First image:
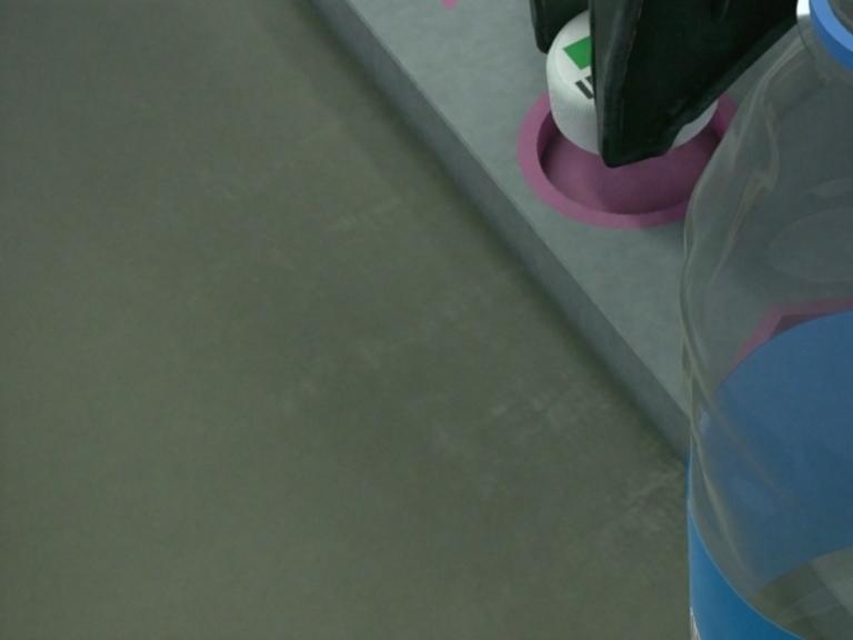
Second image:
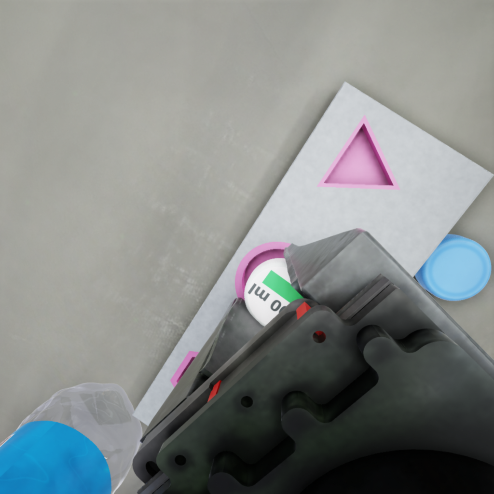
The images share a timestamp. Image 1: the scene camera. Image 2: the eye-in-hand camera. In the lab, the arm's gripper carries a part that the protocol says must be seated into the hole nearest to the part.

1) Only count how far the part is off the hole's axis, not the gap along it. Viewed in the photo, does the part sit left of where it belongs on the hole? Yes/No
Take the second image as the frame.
No
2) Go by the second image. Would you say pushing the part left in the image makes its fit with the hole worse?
No
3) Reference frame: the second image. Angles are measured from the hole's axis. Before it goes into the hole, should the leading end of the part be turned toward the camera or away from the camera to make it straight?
toward
